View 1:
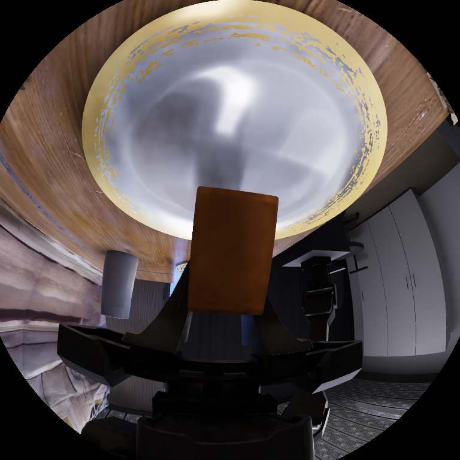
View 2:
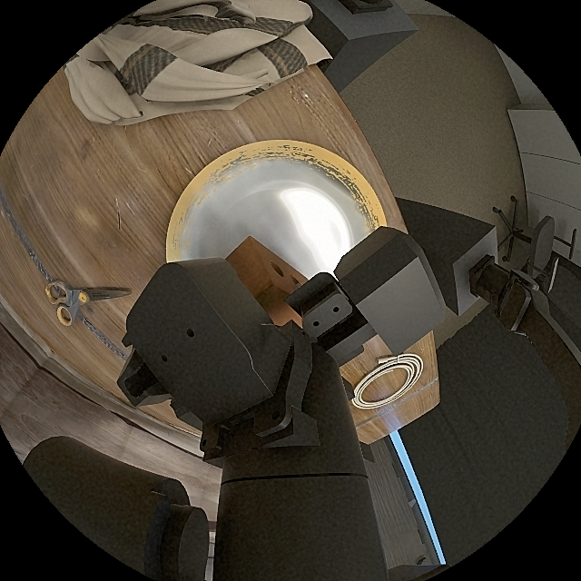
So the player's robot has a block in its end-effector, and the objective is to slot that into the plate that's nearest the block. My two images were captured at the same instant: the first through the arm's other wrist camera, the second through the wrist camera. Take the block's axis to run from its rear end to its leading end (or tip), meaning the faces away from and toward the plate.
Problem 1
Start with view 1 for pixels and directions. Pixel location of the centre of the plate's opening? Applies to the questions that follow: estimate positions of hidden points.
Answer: (237, 185)
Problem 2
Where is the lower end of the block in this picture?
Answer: (228, 202)
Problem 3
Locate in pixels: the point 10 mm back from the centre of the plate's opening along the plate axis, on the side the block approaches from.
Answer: (237, 194)
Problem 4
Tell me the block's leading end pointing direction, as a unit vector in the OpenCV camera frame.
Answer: [0.11, -0.99, -0.04]
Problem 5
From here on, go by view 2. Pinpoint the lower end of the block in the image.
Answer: (270, 271)
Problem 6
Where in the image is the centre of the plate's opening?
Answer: (282, 263)
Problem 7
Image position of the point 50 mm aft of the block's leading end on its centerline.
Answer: (291, 312)
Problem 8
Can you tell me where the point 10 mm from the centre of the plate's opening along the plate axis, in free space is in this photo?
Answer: (283, 266)
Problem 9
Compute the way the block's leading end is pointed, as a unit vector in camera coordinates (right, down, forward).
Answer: [-0.40, -0.74, 0.54]
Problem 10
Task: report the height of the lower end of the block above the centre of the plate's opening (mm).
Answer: 26.0 mm
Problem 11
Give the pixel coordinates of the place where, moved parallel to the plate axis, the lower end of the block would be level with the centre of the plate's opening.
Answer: (269, 261)
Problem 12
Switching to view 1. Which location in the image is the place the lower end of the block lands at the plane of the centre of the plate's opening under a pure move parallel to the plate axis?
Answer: (228, 174)
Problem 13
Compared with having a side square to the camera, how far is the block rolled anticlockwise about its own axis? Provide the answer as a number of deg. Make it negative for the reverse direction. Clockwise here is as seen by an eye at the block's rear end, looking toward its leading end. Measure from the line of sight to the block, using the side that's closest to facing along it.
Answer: -5
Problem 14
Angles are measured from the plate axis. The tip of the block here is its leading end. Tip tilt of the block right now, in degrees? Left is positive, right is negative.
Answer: -7°
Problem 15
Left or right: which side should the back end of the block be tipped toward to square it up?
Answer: Right
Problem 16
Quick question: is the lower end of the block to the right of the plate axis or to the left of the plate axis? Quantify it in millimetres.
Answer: left, 7.0 mm
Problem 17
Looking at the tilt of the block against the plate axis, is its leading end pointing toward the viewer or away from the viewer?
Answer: toward
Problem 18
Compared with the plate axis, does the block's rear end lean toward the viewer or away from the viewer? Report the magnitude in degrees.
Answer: away, 28°
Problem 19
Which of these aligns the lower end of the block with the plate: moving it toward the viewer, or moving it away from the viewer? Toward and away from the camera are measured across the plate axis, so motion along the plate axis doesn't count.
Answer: away
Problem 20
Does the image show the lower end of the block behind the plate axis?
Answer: no
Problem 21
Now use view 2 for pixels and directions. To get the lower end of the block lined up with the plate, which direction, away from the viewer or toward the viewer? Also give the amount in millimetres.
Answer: away, 4.8 mm
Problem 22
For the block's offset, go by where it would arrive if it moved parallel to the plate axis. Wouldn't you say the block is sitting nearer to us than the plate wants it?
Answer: Yes
